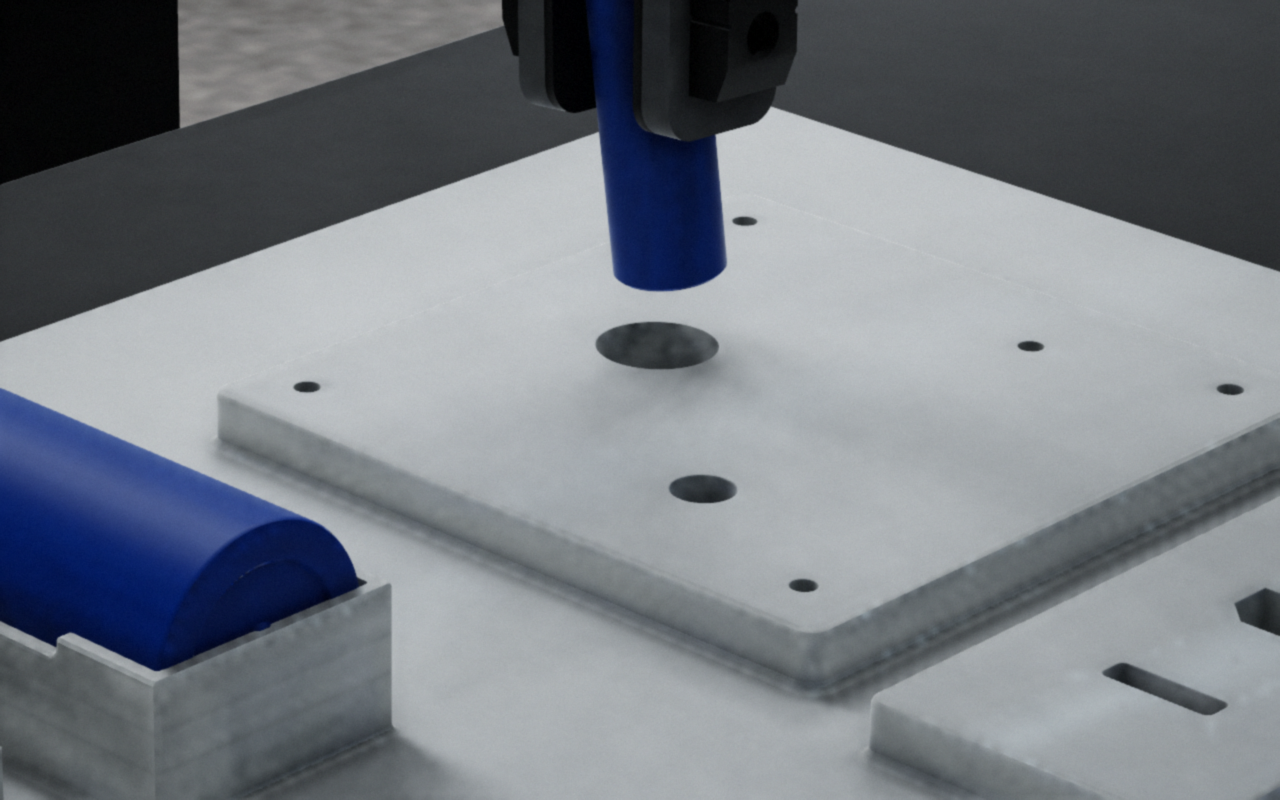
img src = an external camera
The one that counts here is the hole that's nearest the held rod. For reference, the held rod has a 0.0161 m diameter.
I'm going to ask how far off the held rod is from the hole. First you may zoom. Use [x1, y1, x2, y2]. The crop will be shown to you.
[500, 20, 920, 440]
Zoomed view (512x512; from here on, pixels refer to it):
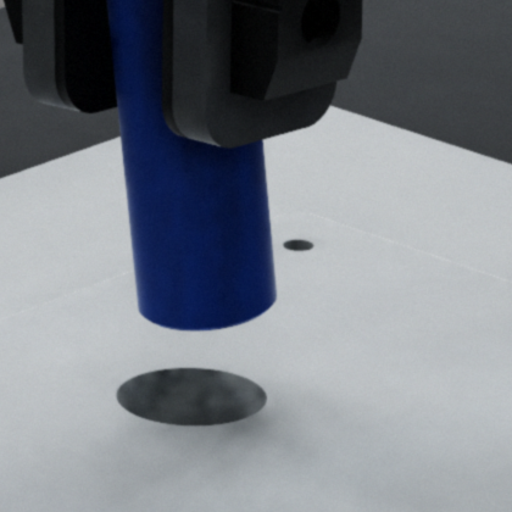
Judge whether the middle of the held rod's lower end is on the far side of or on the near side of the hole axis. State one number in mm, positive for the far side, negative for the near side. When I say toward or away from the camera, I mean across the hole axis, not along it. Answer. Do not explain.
+3.2
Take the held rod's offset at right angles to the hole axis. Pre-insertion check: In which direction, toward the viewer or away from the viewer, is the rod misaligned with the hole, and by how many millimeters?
Away from the viewer, 3.2 mm
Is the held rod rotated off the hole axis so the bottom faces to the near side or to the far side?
far side
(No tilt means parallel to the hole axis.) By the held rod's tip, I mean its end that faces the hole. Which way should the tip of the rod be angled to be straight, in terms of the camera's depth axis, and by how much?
Toward the camera, 2°
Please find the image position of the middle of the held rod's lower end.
(207, 304)
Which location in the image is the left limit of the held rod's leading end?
(138, 310)
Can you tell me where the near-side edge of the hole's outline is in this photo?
(190, 424)
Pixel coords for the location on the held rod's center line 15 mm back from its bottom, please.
(196, 184)
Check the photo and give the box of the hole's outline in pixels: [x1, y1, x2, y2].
[117, 367, 265, 424]
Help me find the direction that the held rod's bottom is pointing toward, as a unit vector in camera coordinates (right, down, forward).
[0.09, 0.91, 0.42]
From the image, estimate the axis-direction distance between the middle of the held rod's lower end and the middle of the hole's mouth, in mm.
10.1
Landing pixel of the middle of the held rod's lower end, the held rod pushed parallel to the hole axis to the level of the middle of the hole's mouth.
(205, 385)
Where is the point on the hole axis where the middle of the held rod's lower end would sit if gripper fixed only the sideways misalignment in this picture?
(193, 314)
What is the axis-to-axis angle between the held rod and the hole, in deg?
6
